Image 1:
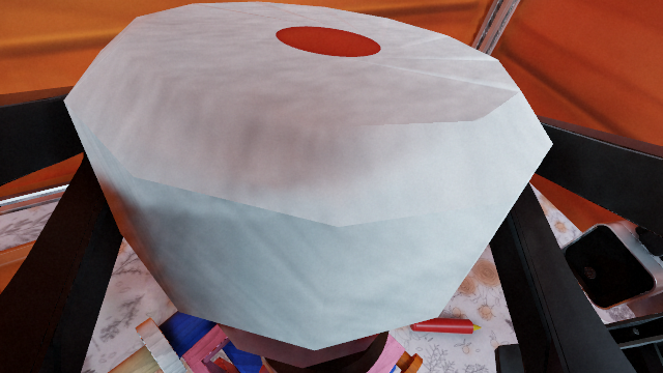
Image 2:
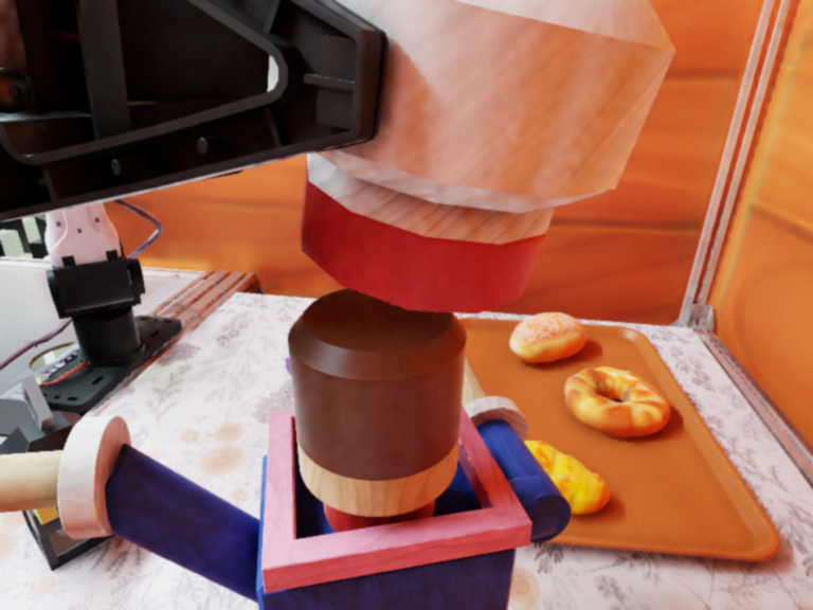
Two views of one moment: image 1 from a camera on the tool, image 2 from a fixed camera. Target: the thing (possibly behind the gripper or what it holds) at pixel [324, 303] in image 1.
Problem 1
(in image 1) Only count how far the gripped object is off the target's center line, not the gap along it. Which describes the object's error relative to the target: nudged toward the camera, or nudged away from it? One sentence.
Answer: It's nudged away from the camera.
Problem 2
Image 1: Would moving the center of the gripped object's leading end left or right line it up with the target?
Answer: Right
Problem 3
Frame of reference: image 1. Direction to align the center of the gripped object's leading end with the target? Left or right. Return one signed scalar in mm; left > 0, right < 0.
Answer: -8.4
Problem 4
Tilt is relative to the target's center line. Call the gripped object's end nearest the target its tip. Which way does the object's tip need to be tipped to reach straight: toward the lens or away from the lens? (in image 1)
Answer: Away from the lens, by 13°.
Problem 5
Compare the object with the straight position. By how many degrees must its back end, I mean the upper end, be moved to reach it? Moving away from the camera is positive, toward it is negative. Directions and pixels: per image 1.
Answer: -13°
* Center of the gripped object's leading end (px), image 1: (304, 260)
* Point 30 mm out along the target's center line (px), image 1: (336, 263)
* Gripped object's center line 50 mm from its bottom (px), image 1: (322, 95)
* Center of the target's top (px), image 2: (377, 314)
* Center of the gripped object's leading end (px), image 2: (415, 247)
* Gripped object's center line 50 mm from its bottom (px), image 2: (469, 22)
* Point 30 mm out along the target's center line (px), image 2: (376, 198)
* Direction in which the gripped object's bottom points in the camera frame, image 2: [-0.20, 0.82, 0.53]
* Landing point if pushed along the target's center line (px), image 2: (414, 310)
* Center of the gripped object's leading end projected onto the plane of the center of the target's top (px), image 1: (302, 283)
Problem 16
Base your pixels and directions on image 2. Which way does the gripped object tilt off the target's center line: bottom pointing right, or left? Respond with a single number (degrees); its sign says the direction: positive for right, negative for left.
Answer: -11
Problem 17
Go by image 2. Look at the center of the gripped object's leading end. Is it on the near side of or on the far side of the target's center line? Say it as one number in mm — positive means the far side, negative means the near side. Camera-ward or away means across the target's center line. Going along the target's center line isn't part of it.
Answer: +2.4
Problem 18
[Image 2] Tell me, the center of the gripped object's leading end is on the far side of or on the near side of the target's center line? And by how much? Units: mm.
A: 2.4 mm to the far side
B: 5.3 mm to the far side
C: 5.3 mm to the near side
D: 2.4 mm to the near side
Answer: A
